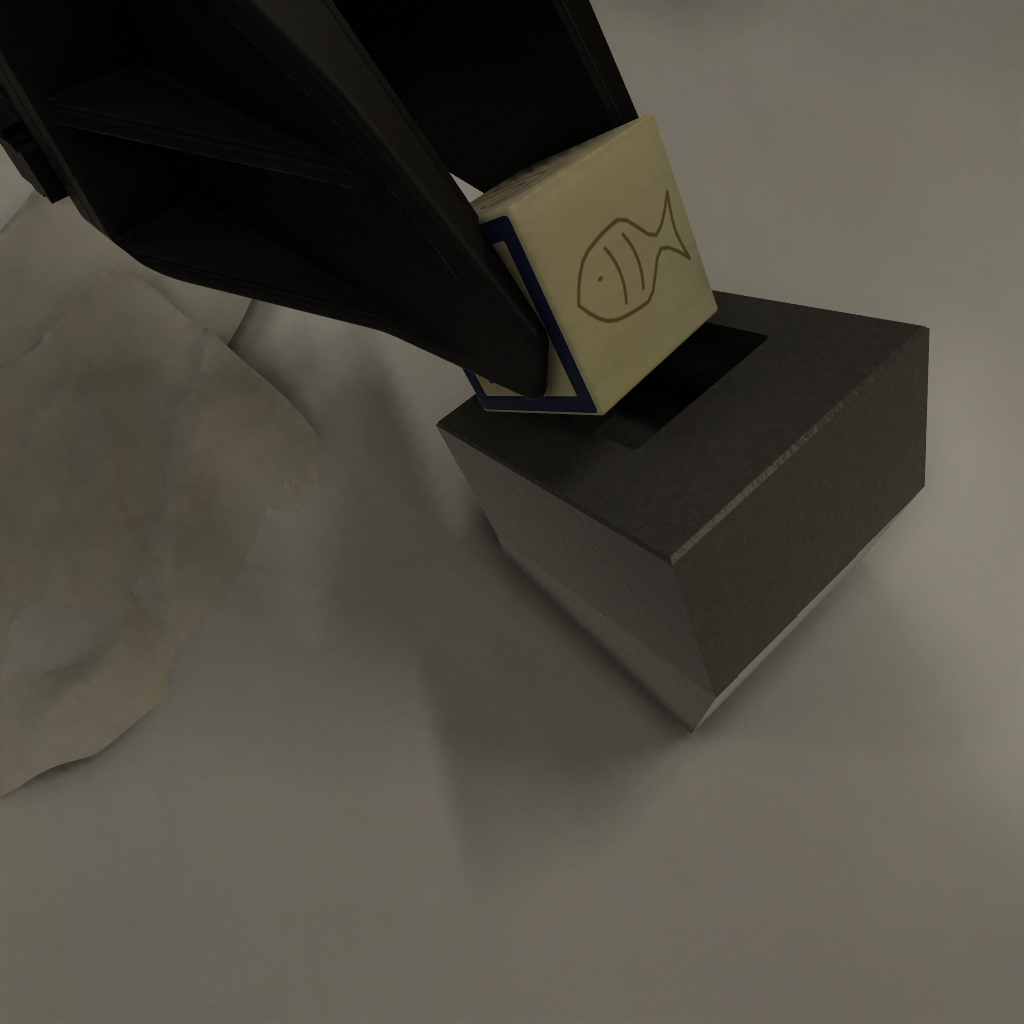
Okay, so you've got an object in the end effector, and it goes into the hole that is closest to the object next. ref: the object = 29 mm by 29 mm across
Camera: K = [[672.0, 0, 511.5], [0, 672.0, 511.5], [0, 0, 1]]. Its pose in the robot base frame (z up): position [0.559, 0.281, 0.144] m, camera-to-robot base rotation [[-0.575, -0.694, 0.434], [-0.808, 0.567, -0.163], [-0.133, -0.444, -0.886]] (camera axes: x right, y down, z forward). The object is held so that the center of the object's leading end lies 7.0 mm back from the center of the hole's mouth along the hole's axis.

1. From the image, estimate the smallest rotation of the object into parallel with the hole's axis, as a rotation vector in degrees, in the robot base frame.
[0, -11, 0]

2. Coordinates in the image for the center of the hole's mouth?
[635, 369]

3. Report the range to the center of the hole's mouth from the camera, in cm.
12.1 cm

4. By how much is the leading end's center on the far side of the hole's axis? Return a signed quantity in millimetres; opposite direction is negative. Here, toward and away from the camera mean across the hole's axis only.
-5.9

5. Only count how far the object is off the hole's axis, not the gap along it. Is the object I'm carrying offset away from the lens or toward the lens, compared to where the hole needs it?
It's offset toward the lens.

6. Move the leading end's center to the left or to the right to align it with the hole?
Right

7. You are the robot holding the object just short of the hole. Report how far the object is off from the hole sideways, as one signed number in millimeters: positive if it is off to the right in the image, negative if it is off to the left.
-5.9 mm

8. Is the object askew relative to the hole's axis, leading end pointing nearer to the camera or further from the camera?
Nearer

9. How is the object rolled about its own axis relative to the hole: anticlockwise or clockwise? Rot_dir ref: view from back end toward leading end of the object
Anticlockwise

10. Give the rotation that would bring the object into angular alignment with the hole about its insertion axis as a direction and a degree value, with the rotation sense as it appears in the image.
clockwise 9 deg

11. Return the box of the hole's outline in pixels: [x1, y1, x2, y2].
[517, 307, 770, 450]

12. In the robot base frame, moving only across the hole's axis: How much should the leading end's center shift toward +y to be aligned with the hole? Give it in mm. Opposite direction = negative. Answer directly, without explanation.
-8.0

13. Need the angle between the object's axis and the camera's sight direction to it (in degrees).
70

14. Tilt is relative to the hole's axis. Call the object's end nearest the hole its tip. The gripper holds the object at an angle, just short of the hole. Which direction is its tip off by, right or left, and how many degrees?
Right, 5 degrees

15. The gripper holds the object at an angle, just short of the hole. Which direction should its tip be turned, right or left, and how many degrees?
Left, 5 degrees

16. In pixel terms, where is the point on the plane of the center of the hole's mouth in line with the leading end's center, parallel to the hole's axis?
[607, 398]

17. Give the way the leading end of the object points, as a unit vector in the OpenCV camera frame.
[0.44, 0.77, 0.46]

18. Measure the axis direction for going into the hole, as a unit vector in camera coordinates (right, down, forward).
[0.36, 0.69, 0.62]

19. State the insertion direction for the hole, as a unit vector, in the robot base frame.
[-0.42, 0.00, -0.91]

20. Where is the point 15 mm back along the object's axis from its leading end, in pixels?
[558, 278]

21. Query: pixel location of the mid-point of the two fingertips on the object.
[617, 306]

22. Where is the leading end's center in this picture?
[596, 364]
